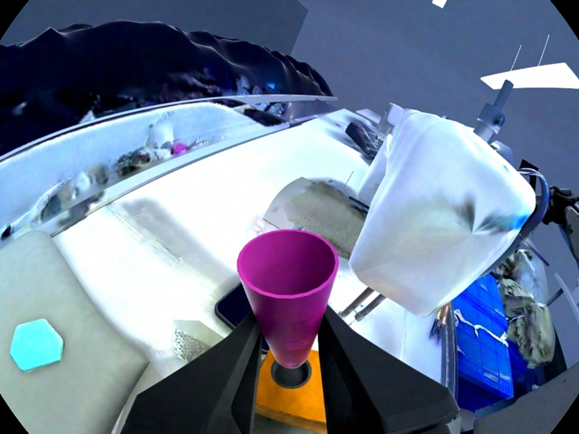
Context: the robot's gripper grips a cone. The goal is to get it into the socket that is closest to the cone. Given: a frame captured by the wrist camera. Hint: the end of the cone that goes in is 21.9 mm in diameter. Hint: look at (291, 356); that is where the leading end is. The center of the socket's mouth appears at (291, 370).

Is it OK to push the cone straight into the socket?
Yes. It's lined up and straight, so guide it straight in.
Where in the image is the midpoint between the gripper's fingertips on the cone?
(289, 313)
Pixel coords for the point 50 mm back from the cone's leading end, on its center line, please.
(290, 313)
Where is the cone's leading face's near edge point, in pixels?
(290, 369)
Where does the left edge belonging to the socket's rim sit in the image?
(273, 369)
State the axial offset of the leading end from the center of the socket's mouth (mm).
27.7 mm
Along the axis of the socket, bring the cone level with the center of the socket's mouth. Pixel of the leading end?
(290, 371)
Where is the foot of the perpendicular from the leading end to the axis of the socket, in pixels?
(291, 356)
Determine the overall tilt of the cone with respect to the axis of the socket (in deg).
1 degree
